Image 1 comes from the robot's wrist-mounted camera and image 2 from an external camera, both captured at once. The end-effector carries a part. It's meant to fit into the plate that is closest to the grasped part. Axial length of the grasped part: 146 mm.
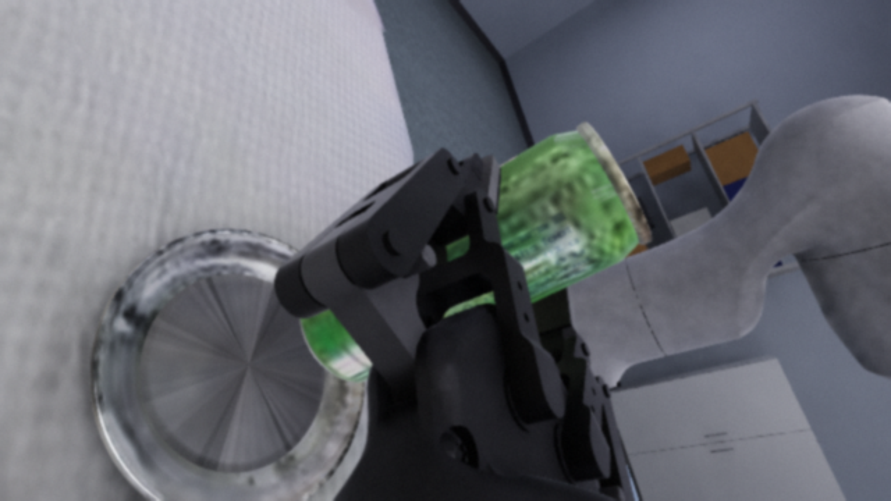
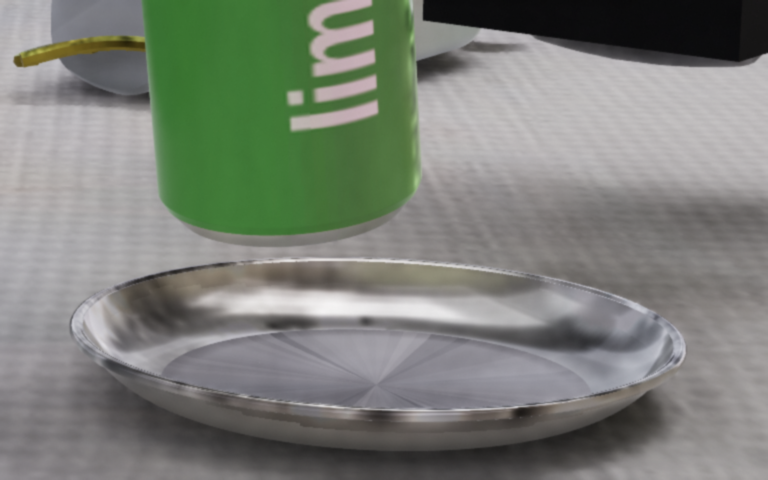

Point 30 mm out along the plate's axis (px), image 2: (384, 193)
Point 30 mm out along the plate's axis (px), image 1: (307, 341)
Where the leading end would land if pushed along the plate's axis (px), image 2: (287, 332)
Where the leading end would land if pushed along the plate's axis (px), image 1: (299, 345)
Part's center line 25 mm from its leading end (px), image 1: (375, 309)
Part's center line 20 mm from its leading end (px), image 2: (285, 119)
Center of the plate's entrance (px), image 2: (378, 326)
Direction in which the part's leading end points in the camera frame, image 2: [0.05, 0.93, 0.36]
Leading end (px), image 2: (291, 207)
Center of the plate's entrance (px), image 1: (265, 358)
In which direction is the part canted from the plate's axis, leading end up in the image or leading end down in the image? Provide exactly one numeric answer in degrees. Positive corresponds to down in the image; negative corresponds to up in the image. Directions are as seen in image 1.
5
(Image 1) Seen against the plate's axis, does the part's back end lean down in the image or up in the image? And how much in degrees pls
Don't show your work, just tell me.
5° up
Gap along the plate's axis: 27.8 mm
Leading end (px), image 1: (336, 330)
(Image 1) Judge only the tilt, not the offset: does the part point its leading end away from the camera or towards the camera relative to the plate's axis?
Towards
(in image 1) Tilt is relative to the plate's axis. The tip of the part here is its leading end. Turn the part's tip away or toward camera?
away
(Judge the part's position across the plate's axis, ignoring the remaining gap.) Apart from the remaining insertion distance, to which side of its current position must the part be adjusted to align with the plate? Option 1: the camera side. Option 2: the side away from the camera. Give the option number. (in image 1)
1
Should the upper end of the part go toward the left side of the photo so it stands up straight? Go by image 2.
No
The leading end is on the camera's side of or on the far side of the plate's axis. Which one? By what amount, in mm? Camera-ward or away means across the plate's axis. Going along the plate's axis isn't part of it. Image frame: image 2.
8.3 mm to the camera's side
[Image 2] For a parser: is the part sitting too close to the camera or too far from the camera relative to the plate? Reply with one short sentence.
It is too close to the camera.
